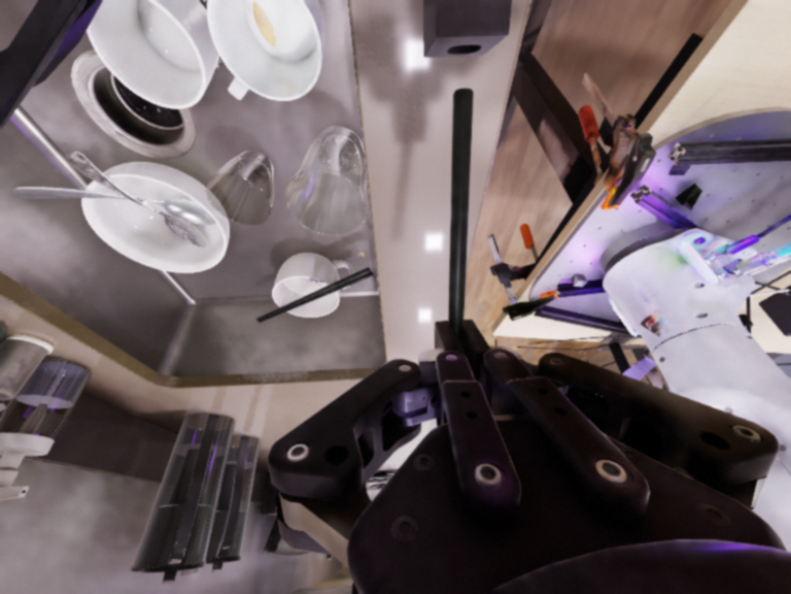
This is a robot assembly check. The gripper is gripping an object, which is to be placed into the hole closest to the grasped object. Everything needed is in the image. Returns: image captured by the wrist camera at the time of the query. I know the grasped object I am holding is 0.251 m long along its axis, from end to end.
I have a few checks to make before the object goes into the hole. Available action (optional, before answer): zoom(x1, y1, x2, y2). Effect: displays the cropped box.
zoom(410, 0, 570, 160)
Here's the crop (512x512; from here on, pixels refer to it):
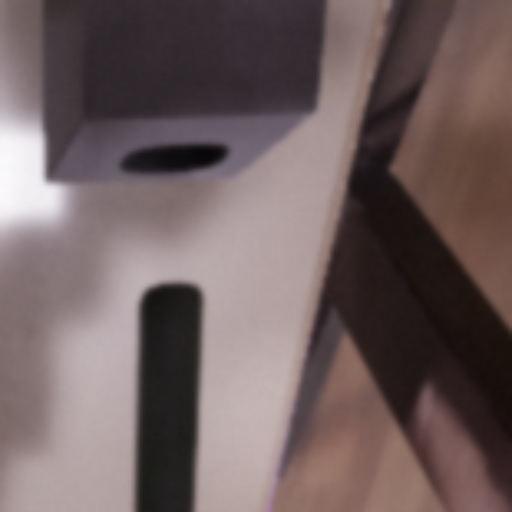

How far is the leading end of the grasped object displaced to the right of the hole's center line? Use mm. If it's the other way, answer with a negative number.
+0.3

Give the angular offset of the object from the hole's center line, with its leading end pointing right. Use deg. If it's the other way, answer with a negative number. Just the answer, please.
-1

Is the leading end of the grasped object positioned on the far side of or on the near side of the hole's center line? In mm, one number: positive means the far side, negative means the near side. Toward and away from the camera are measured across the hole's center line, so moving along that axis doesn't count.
-8.3

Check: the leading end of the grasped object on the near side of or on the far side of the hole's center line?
near side
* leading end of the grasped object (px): [170, 288]
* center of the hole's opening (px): [173, 159]
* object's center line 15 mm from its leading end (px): [166, 423]
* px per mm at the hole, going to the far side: 2.1
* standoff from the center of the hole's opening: 14.6 mm
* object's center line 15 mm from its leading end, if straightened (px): [165, 425]
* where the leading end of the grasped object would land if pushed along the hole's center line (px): [176, 140]
